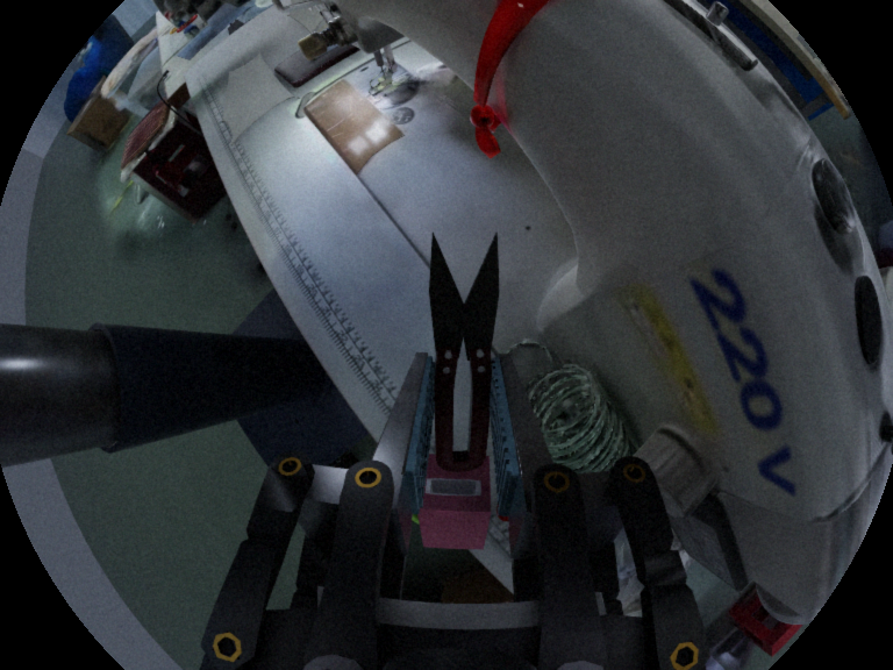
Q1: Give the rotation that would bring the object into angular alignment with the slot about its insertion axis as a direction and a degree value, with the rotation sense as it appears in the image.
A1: clockwise 7 deg
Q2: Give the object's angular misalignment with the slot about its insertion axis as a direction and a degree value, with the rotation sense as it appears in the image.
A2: anticlockwise 7 deg
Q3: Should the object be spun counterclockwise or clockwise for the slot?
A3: Clockwise
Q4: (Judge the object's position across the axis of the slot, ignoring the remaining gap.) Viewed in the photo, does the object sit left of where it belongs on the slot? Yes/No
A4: No
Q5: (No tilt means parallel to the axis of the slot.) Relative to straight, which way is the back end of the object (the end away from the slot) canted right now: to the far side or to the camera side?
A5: Far side
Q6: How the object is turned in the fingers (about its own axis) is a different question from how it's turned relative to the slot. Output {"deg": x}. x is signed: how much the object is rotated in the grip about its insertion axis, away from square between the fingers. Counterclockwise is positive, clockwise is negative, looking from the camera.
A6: {"deg": 6}
